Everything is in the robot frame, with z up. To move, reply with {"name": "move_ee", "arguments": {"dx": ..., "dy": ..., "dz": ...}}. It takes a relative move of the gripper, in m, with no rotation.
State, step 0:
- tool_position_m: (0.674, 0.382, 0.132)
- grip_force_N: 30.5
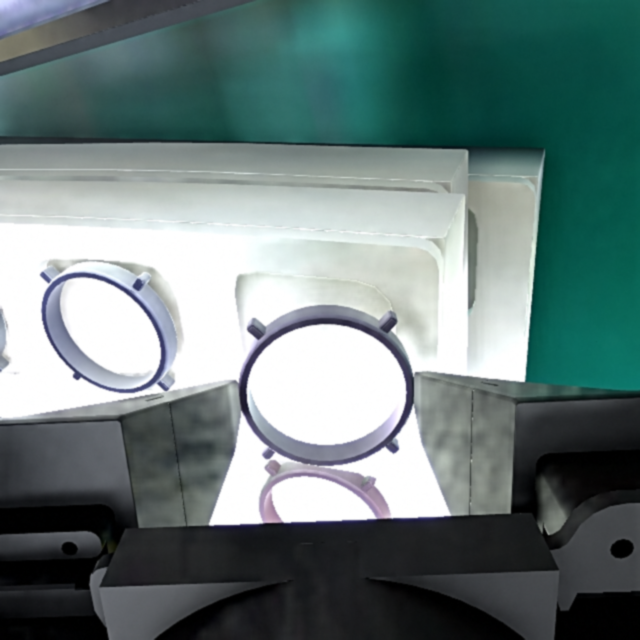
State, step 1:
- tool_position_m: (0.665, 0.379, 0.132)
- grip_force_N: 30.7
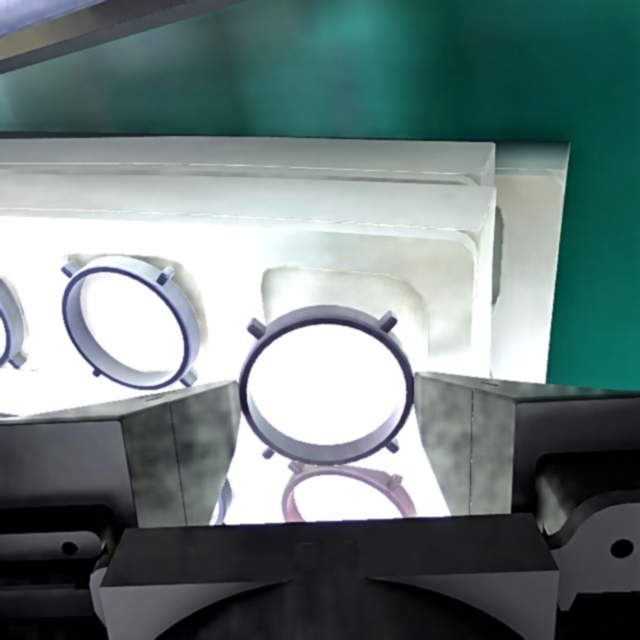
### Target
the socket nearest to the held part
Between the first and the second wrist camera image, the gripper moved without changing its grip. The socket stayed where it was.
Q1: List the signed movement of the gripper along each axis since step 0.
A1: (-0.009, -0.003, 0.000)
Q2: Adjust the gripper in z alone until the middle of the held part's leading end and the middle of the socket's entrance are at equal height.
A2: {"name": "move_ee", "arguments": {"dx": 0.000, "dy": 0.000, "dz": -0.013}}
